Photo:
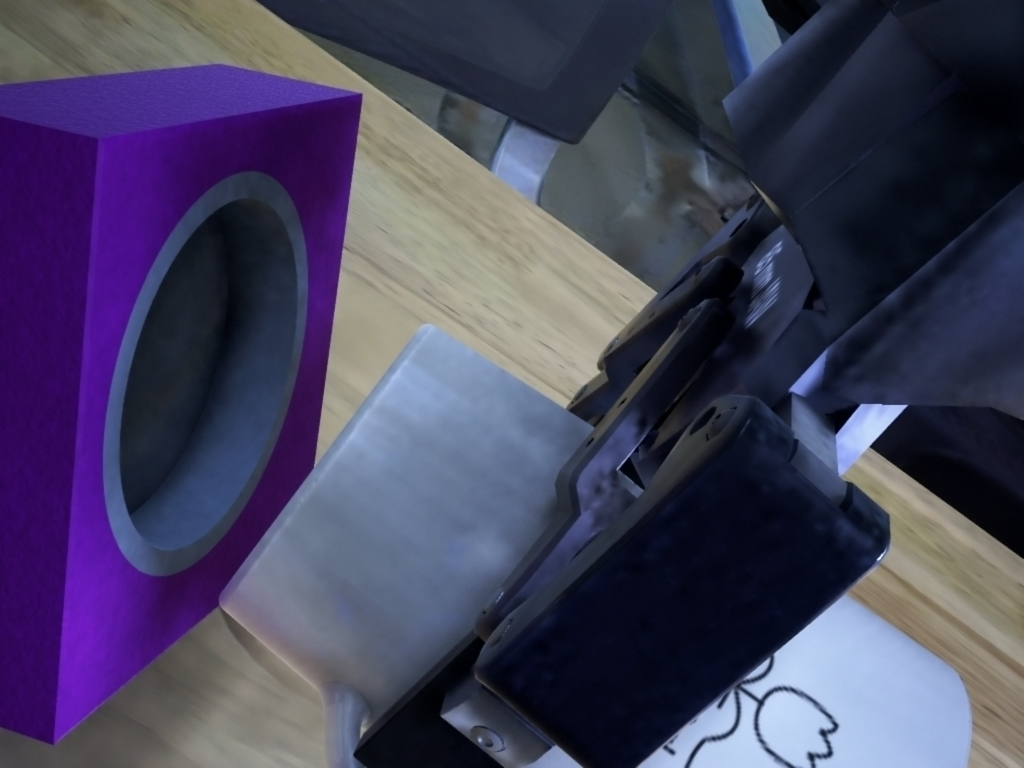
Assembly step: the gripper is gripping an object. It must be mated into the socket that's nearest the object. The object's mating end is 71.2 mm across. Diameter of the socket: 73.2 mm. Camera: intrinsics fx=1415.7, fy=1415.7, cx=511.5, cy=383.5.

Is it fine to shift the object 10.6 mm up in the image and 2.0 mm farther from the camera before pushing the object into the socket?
No. Swing the object's back end 21° up in the image and 19° closer to the camera, pivoting on its leading end. Then make that move, and slide it straight in.
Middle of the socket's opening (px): [218, 375]
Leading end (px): [321, 458]
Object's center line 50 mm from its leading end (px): [524, 607]
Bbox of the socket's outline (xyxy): [120, 199, 297, 549]
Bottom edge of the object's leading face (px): [215, 600]
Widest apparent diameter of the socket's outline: 363 px
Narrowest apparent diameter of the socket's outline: 154 px
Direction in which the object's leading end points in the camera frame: [-0.80, -0.60, -0.07]
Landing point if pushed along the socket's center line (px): [199, 425]
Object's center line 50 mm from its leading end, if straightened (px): [563, 525]
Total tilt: 28°
